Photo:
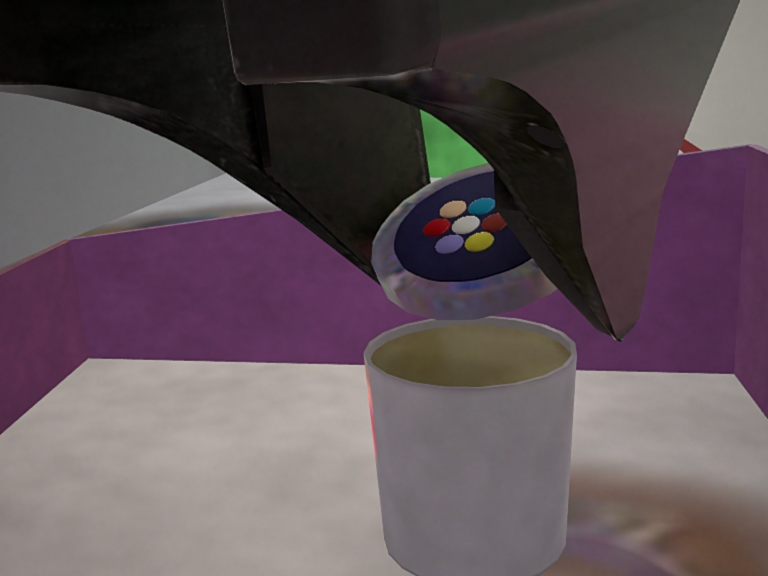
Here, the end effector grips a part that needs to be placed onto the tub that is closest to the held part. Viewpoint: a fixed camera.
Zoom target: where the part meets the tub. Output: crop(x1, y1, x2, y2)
crop(270, 130, 670, 530)
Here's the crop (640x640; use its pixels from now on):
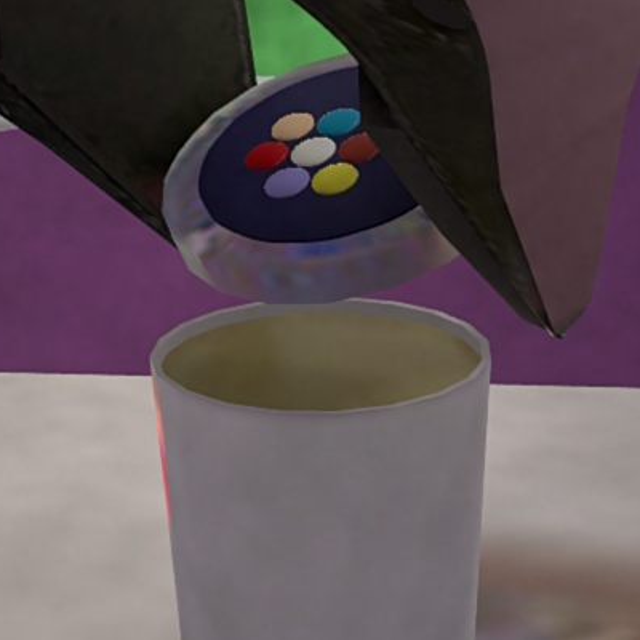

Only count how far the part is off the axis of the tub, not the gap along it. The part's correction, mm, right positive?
-4.1 mm

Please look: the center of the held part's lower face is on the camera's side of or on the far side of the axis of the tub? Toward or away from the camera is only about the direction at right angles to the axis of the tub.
far side

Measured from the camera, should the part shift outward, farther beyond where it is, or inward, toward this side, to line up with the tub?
Inward

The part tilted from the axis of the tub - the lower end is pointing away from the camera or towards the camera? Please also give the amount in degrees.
away, 23°

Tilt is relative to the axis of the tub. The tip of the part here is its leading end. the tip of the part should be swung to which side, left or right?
left

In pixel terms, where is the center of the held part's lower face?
(346, 180)

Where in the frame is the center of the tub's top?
(318, 348)

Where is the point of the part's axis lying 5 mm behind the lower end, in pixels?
(336, 150)

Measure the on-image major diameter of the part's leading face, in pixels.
370 px

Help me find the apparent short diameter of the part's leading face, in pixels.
210 px

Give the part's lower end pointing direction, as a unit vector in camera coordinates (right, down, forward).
[0.32, 0.75, 0.57]

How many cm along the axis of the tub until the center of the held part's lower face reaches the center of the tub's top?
2.06 cm

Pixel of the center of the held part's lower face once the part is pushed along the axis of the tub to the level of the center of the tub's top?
(349, 329)

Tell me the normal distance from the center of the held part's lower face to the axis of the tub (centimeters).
0.85 cm
